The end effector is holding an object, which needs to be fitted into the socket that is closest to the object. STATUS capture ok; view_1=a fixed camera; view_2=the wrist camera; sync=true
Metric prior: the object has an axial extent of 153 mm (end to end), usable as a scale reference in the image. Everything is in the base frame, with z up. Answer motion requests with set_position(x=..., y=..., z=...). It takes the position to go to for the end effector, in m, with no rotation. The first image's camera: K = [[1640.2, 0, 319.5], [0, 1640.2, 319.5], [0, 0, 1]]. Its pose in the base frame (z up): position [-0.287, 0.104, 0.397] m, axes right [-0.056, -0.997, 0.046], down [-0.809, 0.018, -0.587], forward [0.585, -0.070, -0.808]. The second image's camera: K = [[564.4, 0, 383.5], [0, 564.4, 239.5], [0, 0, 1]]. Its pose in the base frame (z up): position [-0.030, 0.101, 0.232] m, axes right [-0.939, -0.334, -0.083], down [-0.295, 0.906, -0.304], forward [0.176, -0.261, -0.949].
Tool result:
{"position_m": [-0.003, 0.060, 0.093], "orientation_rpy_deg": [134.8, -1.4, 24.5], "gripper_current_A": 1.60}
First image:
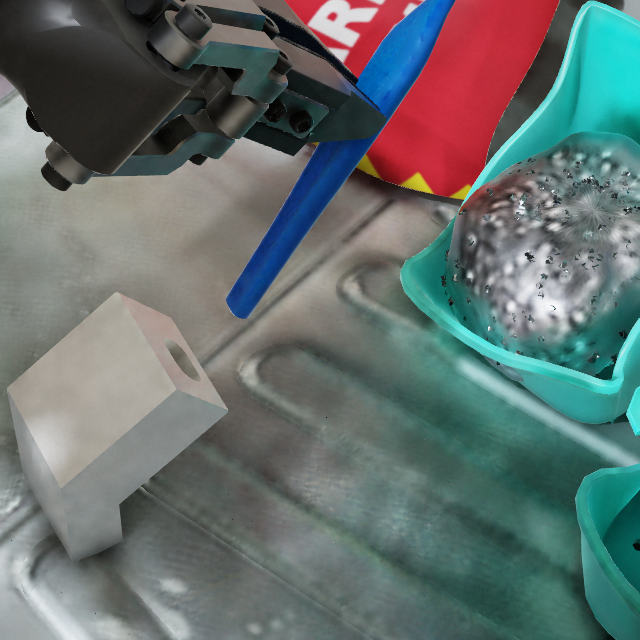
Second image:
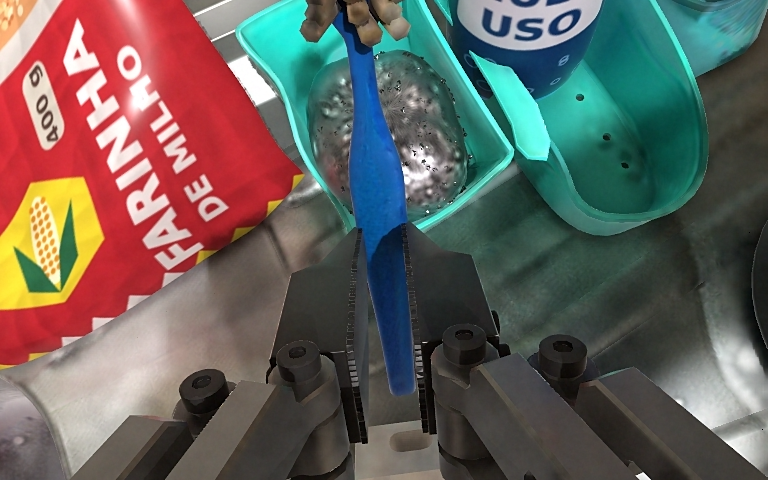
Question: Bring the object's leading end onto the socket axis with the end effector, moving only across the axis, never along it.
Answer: set_position(x=-0.003, y=0.060, z=0.092)
